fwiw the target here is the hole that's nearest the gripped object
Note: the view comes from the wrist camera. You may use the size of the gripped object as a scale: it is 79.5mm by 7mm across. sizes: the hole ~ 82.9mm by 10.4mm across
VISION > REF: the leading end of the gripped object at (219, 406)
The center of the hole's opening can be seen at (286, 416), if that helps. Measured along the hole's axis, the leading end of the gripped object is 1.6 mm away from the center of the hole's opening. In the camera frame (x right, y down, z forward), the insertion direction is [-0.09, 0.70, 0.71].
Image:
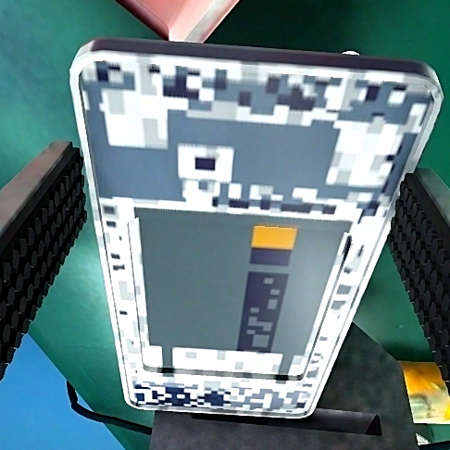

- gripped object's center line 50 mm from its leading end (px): (226, 347)
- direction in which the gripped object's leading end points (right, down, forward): [-0.06, 0.64, 0.76]
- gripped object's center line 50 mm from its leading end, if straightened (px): (230, 339)
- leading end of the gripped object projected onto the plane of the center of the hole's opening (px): (218, 408)
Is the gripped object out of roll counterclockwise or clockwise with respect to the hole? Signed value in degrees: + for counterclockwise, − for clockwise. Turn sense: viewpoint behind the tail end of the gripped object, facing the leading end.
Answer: 1
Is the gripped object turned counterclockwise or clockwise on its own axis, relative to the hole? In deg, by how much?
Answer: counterclockwise, 1°
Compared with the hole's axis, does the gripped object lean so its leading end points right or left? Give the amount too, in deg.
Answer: right, 1°
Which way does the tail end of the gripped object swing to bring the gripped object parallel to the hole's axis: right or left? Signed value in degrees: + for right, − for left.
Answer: 1
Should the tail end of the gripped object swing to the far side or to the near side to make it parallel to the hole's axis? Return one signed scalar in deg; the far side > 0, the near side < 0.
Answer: 4
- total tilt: 4°
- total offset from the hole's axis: 30 mm
